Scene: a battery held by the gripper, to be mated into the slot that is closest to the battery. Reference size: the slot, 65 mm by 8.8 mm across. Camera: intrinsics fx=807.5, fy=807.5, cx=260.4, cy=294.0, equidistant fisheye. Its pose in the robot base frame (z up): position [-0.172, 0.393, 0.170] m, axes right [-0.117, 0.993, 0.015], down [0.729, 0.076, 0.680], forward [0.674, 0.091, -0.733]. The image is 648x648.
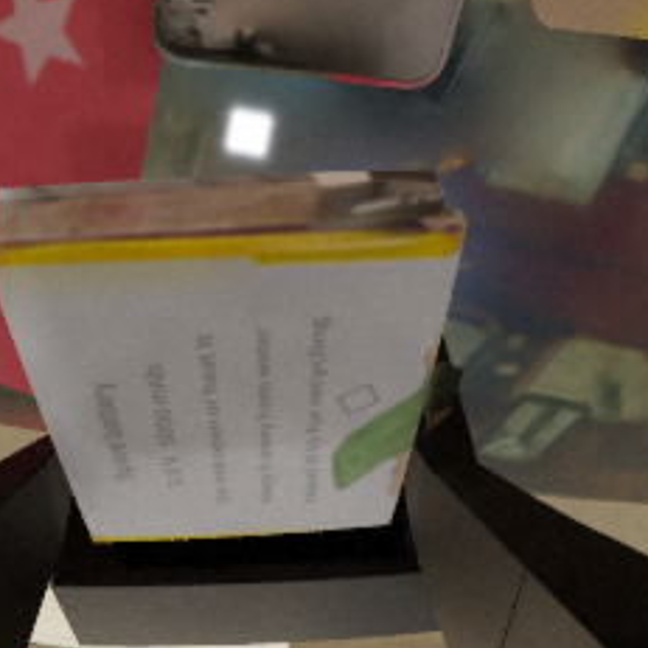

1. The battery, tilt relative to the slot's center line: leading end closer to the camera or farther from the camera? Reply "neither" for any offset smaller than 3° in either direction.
Farther

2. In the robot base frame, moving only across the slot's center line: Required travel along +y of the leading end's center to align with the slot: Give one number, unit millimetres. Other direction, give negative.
4.4

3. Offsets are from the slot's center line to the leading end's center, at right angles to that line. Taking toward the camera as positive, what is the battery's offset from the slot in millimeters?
3.4 mm

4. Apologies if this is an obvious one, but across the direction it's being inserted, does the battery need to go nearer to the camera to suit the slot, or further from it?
further

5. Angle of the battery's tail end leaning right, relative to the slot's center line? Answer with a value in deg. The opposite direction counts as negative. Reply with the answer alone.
0

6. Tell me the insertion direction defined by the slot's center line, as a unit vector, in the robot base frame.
[0.99, 0.12, 0.00]

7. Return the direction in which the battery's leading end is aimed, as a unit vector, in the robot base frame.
[0.99, 0.13, -0.08]

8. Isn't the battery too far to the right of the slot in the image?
No

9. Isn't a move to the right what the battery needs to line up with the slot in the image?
Yes

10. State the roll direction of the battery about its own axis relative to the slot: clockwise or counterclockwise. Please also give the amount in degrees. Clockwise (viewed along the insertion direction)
Counterclockwise, 1°

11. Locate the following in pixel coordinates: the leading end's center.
[241, 529]

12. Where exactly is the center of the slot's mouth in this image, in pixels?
[263, 546]

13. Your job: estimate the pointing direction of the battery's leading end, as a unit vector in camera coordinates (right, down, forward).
[0.01, 0.68, 0.74]

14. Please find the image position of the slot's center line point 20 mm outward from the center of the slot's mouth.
[262, 497]

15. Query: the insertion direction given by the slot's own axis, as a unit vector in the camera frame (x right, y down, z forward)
[0.00, 0.73, 0.68]

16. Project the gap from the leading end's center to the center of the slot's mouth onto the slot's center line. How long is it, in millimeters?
13.4 mm

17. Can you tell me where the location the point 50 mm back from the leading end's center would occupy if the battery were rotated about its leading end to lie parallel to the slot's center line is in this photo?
[233, 364]

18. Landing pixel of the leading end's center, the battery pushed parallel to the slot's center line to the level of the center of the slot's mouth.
[242, 560]
